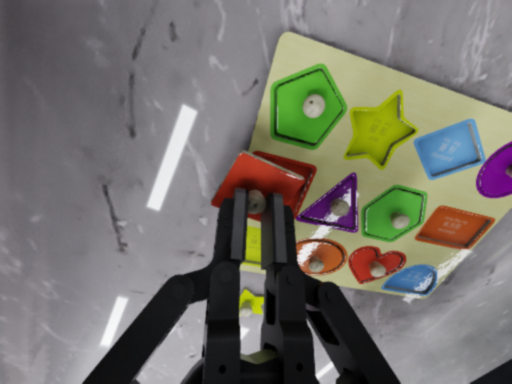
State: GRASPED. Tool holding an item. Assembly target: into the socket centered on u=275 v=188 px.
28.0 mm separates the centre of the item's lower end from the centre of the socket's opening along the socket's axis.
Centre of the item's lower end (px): x=256, y=189
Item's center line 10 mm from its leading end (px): x=257, y=201
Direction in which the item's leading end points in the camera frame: [-0.06, -0.65, 0.76]
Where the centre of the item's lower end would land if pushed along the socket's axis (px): x=253, y=171

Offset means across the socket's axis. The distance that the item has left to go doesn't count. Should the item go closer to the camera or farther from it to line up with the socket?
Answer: Farther

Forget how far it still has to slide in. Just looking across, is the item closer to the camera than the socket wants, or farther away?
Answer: closer

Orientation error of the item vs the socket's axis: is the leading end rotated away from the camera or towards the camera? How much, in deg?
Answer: 12.6° towards

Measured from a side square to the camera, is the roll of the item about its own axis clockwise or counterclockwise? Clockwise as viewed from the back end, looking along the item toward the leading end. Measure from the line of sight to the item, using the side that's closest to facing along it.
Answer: Clockwise

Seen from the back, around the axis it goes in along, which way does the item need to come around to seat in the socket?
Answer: Counterclockwise

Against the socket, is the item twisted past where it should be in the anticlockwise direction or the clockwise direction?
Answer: clockwise
